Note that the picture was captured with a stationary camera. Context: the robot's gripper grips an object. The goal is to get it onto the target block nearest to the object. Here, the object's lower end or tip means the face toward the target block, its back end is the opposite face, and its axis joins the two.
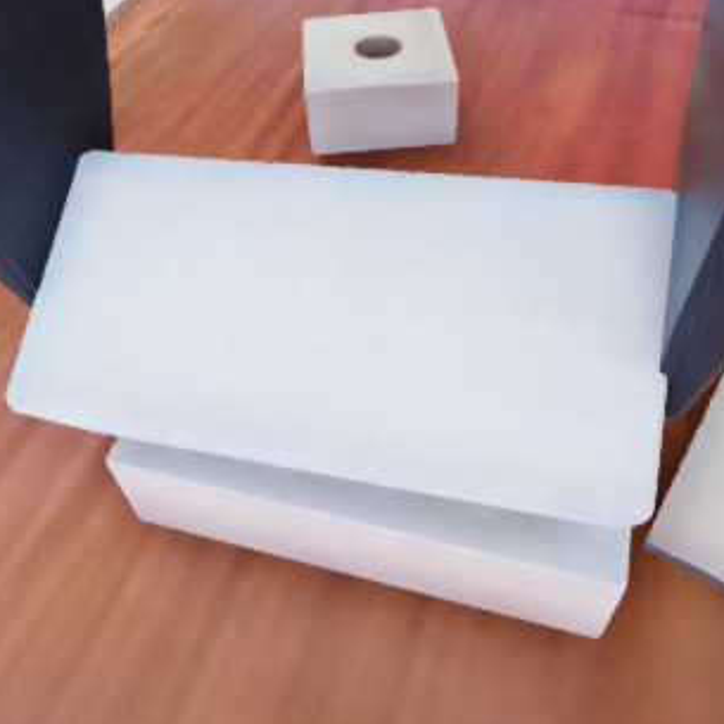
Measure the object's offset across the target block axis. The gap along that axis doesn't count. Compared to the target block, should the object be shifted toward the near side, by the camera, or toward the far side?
Toward the near side, 0.7 mm.

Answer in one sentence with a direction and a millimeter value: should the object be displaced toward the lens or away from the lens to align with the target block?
It should be displaced 0.7 mm toward the lens.

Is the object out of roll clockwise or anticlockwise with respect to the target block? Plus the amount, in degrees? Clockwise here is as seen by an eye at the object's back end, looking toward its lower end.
Anticlockwise, 1.3 degrees

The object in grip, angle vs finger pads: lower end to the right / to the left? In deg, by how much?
Left, 0.1 degrees

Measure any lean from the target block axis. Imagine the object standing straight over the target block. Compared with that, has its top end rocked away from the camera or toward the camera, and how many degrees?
Toward the camera, 24.5 degrees.

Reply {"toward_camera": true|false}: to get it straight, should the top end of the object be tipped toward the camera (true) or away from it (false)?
{"toward_camera": false}

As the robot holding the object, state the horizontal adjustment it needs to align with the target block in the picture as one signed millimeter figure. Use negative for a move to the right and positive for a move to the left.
-1.9 mm

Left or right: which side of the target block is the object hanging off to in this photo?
left

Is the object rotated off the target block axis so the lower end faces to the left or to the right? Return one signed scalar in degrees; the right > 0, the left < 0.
12.2

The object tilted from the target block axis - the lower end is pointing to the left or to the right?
Right
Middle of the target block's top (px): (378, 413)
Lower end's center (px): (356, 346)
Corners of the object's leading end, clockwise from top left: (147, 205), (663, 251), (633, 532), (84, 430)
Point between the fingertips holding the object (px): (336, 318)
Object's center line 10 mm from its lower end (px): (331, 320)
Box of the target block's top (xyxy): [98, 289, 644, 592]
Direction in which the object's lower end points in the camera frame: [0.23, 0.27, 0.94]
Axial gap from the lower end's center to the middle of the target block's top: 12.3 mm
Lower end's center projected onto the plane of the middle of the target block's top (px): (362, 410)
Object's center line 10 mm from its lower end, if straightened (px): (350, 281)
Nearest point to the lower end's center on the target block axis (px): (374, 349)
